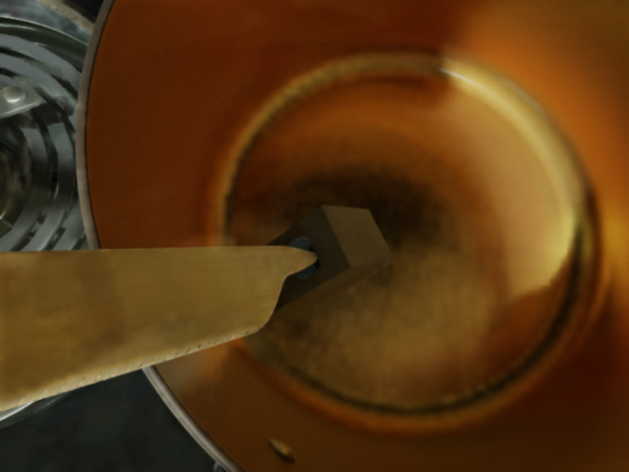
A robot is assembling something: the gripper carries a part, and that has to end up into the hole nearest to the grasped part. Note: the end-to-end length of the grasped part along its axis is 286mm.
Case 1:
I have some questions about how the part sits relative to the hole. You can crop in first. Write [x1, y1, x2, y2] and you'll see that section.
[220, 190, 350, 320]
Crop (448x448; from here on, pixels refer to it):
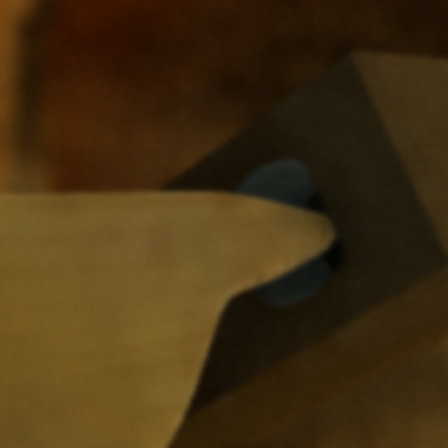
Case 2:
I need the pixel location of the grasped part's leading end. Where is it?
[314, 237]
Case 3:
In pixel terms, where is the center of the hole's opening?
[281, 232]
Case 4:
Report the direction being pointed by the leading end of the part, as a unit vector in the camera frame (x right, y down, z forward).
[0.48, 0.00, 0.88]
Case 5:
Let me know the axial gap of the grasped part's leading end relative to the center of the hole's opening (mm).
1.4 mm
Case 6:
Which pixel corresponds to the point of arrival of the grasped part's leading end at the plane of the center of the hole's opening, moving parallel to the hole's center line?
[322, 236]
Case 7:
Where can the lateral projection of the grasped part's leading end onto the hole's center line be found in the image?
[273, 233]
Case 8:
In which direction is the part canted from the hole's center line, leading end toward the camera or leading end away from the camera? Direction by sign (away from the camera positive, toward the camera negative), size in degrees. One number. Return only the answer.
6
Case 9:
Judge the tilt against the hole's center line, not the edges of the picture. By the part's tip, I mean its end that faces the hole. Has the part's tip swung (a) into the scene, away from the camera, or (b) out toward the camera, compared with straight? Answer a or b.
a
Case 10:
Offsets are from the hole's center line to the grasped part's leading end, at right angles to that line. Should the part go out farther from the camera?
Yes
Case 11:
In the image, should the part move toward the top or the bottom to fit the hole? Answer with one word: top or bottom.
top
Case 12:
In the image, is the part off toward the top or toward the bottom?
Bottom
